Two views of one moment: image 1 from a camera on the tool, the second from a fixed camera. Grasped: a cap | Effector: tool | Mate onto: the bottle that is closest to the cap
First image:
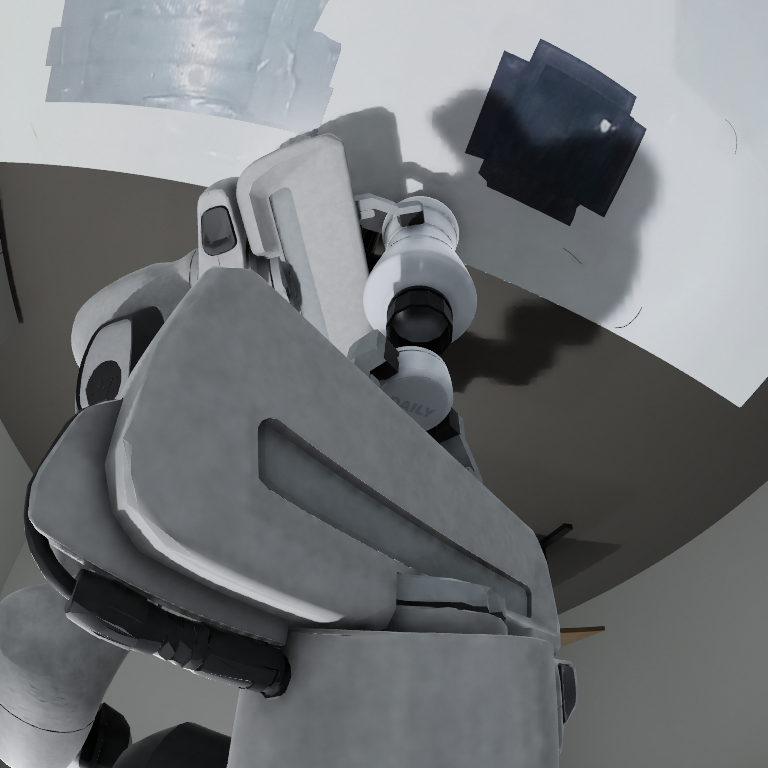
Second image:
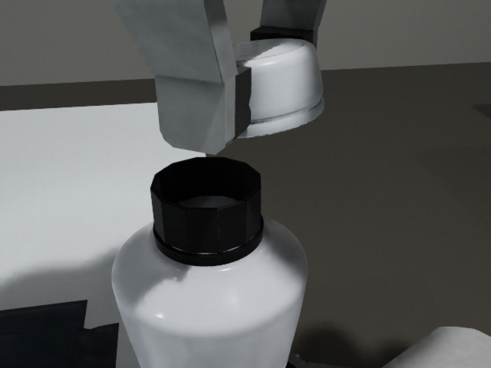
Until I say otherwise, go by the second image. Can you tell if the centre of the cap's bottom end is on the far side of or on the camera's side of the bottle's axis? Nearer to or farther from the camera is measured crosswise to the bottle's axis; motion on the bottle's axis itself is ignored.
Far side
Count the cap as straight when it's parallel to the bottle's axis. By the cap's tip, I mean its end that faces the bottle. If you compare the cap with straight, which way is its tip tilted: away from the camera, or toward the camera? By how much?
Toward the camera, 6 degrees
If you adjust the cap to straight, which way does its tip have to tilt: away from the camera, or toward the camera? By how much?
Away from the camera, 6 degrees
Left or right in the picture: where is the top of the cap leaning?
Left
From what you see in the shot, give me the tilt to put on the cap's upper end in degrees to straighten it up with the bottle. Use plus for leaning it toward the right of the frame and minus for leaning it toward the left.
7°
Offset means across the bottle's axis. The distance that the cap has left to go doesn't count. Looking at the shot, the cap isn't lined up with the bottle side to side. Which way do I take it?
Left
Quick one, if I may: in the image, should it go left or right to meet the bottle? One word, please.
left
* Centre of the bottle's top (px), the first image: [419, 333]
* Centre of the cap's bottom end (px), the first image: [407, 381]
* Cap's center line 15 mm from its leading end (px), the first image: [411, 400]
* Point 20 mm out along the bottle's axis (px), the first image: [418, 357]
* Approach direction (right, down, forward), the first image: [0.08, -0.65, 0.75]
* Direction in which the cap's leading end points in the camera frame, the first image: [-0.06, -0.59, 0.80]
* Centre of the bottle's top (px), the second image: [206, 180]
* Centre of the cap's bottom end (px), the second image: [254, 115]
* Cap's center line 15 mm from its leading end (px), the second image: [248, 64]
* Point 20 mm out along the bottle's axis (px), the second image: [203, 120]
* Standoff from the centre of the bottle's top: 20.5 mm
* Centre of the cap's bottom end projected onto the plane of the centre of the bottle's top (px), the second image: [254, 176]
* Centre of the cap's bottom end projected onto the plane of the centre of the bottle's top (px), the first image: [409, 355]
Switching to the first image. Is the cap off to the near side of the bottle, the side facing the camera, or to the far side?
far
